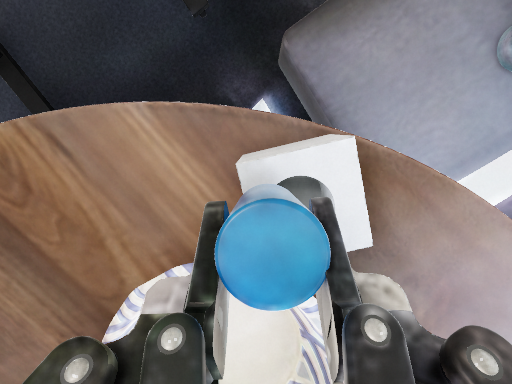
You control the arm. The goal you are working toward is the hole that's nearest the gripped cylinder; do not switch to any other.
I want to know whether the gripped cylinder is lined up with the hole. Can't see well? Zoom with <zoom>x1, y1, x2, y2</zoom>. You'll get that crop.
<zoom>150, 110, 380, 340</zoom>
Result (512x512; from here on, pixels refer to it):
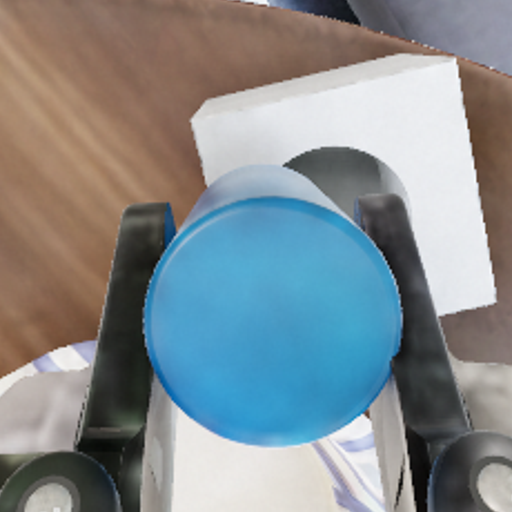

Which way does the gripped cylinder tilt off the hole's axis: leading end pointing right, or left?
Left

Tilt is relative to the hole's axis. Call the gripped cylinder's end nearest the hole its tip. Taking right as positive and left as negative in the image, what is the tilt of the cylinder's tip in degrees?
-2°

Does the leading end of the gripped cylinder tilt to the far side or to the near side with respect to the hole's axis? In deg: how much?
6° to the far side

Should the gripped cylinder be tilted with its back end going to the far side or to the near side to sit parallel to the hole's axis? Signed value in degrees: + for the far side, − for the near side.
6
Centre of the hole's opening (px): (333, 222)
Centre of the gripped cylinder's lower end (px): (261, 235)
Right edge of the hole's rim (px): (410, 204)
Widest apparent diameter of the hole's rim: 157 px
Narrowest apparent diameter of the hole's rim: 149 px
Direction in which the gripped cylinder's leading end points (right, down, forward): [0.02, -0.09, 1.00]
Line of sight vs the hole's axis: 17°
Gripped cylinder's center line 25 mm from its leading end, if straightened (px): (264, 277)
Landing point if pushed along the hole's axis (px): (261, 228)
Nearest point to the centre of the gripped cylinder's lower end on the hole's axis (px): (336, 229)
